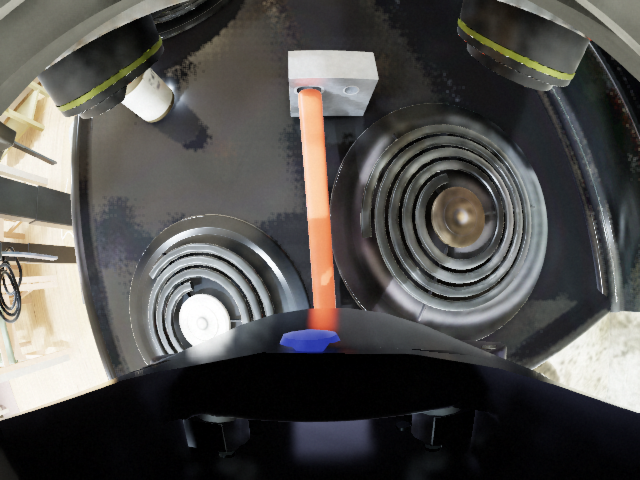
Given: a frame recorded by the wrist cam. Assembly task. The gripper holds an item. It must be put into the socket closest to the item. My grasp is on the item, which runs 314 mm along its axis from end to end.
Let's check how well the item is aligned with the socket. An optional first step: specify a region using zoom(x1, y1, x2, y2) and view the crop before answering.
zoom(240, 80, 340, 180)
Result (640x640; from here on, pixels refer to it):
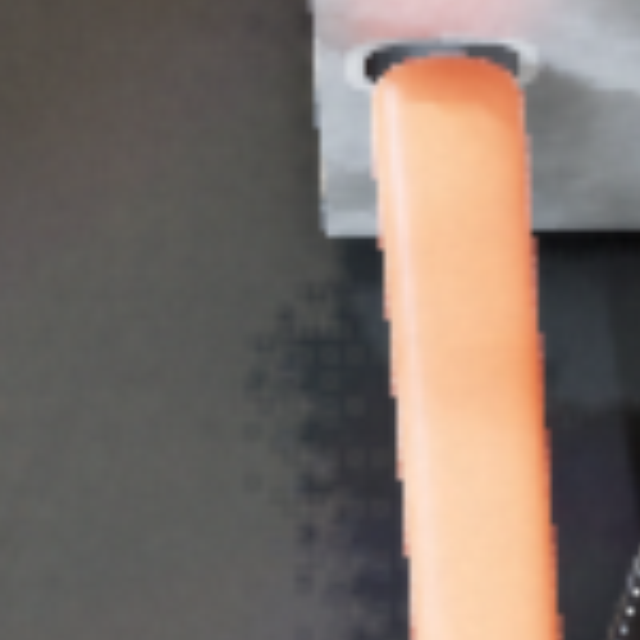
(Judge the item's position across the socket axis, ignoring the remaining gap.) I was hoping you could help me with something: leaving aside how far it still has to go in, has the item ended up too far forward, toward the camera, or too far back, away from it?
forward
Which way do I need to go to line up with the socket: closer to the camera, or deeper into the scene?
Deeper into the scene.
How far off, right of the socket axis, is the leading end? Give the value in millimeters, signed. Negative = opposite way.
+0.1
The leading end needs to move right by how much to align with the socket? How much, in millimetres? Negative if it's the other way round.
-0.1
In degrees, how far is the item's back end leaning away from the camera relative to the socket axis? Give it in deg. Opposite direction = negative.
-1
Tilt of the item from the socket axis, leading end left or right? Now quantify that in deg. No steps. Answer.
Left, 1°
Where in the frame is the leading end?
[443, 66]
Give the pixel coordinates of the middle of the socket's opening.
[442, 66]
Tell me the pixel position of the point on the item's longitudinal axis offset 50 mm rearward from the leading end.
[473, 459]
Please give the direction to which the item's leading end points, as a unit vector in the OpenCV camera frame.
[-0.07, -0.99, 0.09]
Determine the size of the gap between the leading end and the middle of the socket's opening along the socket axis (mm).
1.5 mm
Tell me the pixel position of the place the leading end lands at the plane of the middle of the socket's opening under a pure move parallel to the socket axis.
[443, 56]
